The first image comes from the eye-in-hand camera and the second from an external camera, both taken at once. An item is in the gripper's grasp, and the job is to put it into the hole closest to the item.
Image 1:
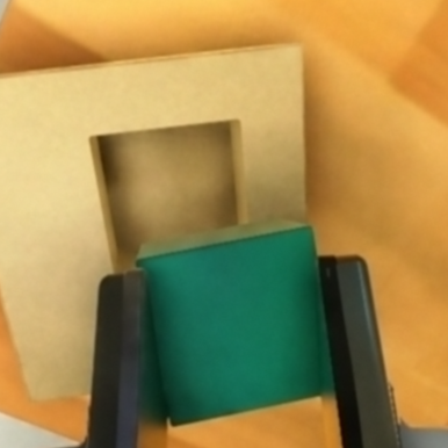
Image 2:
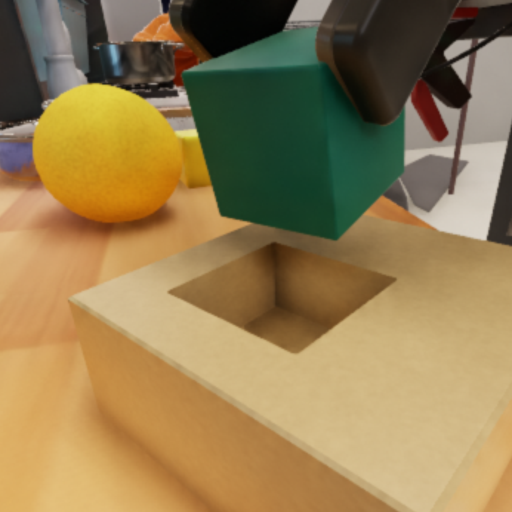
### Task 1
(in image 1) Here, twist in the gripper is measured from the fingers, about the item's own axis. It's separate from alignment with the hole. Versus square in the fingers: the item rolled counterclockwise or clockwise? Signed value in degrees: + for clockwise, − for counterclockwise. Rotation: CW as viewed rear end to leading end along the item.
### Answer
-5

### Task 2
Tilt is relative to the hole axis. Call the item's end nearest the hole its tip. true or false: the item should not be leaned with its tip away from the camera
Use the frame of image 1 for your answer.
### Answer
true

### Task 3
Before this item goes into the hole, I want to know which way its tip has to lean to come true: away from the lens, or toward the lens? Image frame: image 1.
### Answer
Toward the lens

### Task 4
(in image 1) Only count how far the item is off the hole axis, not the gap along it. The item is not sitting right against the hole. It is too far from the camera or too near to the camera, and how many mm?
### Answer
Too far from the camera, by 20 mm.

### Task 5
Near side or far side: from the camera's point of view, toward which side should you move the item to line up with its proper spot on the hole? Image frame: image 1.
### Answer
Near side

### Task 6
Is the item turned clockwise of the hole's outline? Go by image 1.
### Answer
No.

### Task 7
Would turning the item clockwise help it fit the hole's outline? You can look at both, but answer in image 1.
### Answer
Yes.
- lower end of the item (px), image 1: (221, 297)
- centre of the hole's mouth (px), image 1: (174, 202)
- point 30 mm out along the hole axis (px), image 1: (182, 244)
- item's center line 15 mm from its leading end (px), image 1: (230, 312)
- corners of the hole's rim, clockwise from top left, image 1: (87, 136), (240, 118), (251, 261), (114, 279)
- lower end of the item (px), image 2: (312, 195)
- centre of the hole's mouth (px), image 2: (282, 285)
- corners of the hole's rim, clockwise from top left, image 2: (165, 291), (274, 241), (398, 278), (296, 355)
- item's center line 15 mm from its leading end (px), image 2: (302, 125)
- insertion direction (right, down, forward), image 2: [0.04, 0.88, 0.48]
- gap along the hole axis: 12 mm
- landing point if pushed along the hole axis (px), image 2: (311, 246)
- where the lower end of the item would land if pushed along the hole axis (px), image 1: (215, 278)

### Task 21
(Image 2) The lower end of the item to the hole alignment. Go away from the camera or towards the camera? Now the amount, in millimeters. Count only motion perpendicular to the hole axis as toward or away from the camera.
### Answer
19 mm towards

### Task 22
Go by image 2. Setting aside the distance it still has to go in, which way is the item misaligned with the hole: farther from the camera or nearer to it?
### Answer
Farther
